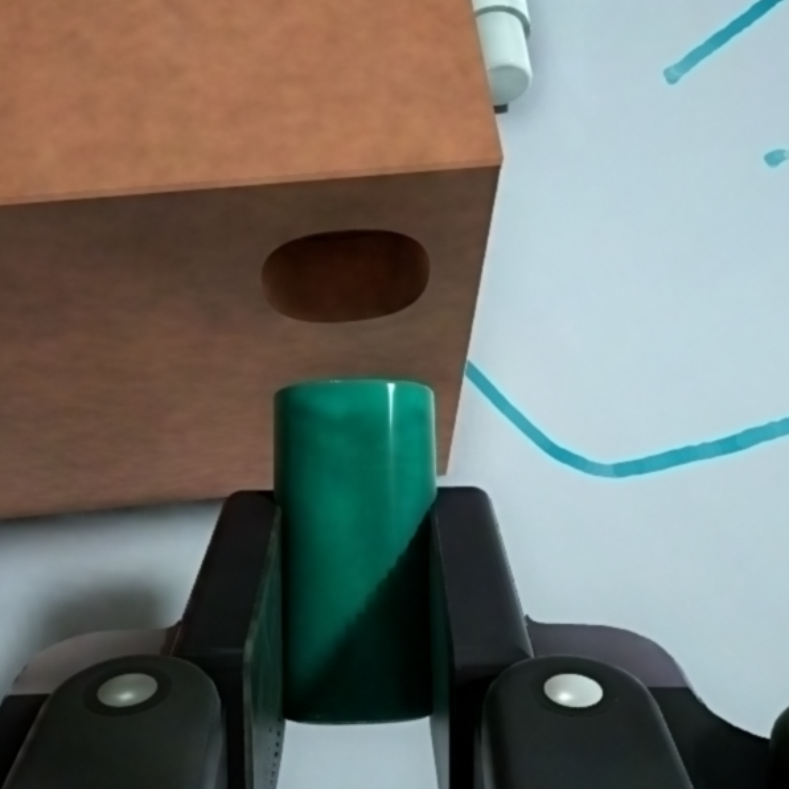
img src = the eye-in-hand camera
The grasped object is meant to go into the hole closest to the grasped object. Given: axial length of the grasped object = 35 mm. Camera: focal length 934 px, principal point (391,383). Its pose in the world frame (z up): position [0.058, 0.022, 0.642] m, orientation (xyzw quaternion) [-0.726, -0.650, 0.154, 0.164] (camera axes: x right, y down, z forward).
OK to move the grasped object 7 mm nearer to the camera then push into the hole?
Not yet. Tilt the grasped object's rear end 5° to the right and 14° nearer to the camera, pivoting on its leading end. Then make that move, and slide it straight in.
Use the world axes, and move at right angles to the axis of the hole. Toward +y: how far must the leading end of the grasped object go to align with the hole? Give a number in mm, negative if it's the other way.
0
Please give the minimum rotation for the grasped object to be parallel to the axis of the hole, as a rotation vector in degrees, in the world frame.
[0, -14, 5]
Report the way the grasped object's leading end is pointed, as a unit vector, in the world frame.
[-0.97, 0.08, 0.24]
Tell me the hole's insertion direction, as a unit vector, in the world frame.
[-1.00, 0.00, 0.00]
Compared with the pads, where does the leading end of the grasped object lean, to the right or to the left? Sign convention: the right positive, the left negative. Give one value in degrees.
-1
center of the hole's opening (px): (346,279)
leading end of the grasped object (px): (353,395)
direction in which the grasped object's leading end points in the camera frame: [-0.03, -0.98, 0.21]
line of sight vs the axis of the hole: 58°
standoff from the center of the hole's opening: 11 mm
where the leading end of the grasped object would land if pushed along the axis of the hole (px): (345,311)
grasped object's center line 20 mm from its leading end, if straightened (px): (370,565)
